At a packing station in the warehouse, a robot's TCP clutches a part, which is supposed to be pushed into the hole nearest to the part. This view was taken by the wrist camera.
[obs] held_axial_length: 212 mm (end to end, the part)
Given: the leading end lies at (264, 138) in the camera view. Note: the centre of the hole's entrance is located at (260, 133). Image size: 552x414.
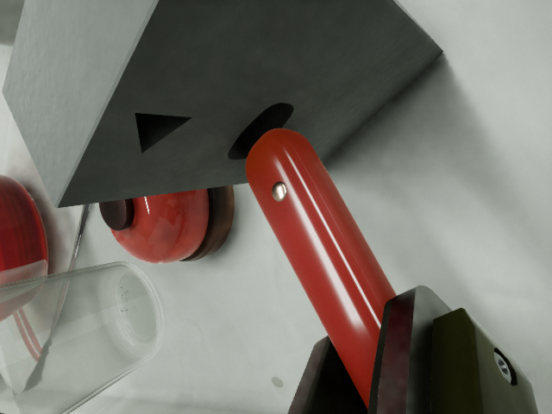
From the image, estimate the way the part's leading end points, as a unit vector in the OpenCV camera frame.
[-0.42, -0.83, 0.37]

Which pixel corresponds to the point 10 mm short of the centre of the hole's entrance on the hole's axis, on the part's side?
(280, 163)

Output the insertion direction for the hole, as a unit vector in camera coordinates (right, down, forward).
[-0.52, -0.82, 0.24]

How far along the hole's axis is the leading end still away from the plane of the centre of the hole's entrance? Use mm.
1.9 mm

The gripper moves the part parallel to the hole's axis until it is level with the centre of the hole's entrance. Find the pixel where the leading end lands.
(261, 133)

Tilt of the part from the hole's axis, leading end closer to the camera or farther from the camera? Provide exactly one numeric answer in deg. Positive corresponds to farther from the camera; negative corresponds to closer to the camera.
8

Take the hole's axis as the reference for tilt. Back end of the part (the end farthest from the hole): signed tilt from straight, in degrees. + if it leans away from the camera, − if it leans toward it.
-8°

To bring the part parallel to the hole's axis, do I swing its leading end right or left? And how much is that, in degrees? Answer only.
5° left

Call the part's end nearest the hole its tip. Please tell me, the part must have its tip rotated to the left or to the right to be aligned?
To the left.

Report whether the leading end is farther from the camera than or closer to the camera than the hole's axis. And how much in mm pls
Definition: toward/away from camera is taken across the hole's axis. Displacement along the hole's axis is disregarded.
0.2 mm farther
